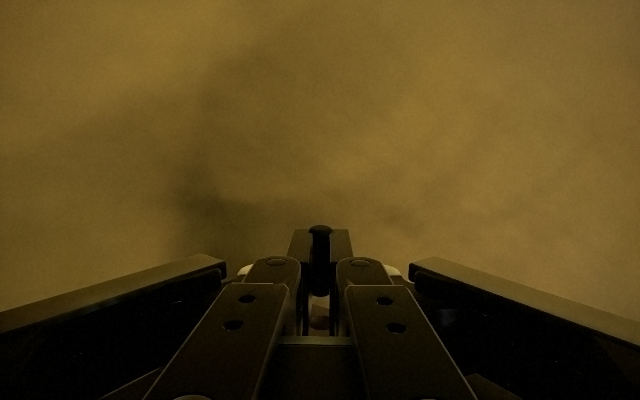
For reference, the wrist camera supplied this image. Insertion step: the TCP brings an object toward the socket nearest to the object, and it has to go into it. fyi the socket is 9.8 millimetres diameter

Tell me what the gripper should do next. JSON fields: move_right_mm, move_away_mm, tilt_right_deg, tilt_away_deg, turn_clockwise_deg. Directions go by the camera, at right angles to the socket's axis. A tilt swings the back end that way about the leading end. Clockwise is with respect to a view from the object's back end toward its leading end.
{"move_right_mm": 0.6, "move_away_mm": -3.4, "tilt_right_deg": 0, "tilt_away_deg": 1, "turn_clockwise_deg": 0}

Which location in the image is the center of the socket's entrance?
(321, 322)

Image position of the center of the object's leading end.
(320, 292)

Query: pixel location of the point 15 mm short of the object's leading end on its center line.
(320, 253)

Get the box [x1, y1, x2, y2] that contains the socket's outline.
[308, 315, 335, 330]

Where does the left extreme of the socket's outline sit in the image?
(307, 322)

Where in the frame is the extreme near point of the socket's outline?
(321, 330)

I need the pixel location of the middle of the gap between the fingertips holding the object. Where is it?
(320, 258)

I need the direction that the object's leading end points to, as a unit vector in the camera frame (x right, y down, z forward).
[-0.01, 0.97, 0.25]

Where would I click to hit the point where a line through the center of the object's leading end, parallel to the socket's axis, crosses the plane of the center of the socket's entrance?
(320, 317)

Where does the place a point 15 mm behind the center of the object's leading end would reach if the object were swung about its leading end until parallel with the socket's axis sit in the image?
(320, 253)

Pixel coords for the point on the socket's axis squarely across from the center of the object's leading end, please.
(321, 297)
